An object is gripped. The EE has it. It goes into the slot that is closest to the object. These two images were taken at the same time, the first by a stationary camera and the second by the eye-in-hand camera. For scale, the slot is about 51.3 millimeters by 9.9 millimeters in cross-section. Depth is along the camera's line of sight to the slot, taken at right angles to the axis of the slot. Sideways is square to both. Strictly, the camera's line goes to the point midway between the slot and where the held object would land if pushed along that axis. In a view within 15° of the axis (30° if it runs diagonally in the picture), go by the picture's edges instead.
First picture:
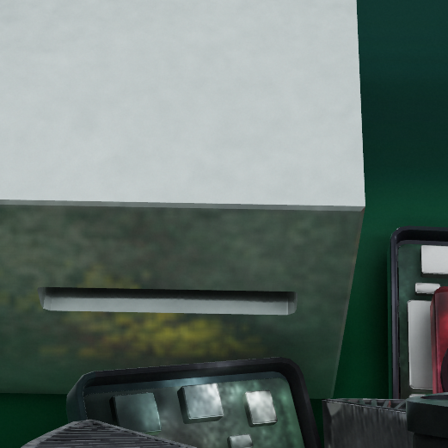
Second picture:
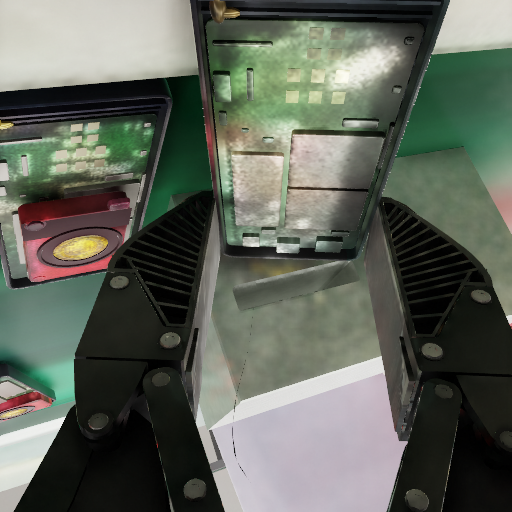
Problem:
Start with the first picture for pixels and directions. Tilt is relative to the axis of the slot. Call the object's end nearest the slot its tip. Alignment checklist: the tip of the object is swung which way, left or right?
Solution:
left

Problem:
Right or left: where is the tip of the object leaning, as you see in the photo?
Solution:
left

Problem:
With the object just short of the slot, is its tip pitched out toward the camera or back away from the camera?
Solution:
Out toward the camera

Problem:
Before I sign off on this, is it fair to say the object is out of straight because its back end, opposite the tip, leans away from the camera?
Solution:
Yes

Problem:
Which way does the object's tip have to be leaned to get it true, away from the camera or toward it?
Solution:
Away

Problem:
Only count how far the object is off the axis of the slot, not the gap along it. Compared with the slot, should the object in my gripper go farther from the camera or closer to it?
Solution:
It should go closer to the camera.

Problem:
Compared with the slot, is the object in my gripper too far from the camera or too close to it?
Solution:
It's too far from the camera.

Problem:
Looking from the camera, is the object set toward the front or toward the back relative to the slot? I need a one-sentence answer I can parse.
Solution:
It is set toward the back.

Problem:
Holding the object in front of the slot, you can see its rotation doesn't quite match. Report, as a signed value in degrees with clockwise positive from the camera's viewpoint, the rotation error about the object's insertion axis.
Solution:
+22 degrees

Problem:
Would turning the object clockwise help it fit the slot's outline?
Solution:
No.

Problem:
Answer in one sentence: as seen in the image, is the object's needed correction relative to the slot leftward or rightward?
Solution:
Its needed correction is leftward.

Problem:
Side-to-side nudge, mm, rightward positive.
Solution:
-3.7 mm
